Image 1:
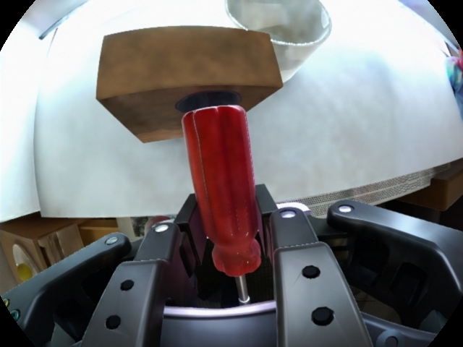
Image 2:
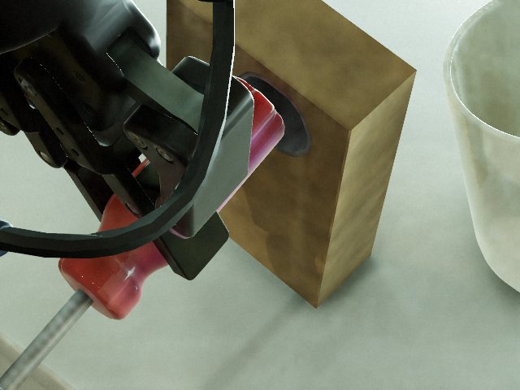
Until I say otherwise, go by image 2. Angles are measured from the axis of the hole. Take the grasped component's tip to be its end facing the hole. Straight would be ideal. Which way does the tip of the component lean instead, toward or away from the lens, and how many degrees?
Toward the lens, 8.4°

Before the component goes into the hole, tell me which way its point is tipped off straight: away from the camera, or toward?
Toward

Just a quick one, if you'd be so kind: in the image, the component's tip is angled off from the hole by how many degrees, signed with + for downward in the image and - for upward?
-7.2°

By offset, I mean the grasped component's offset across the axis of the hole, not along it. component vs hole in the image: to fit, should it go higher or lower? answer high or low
low

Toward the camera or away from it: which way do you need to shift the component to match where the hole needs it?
Away

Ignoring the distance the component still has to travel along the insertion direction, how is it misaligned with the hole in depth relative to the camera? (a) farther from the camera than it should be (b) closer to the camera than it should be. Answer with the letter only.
b

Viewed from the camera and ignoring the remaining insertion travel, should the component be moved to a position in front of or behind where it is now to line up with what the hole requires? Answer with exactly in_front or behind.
behind
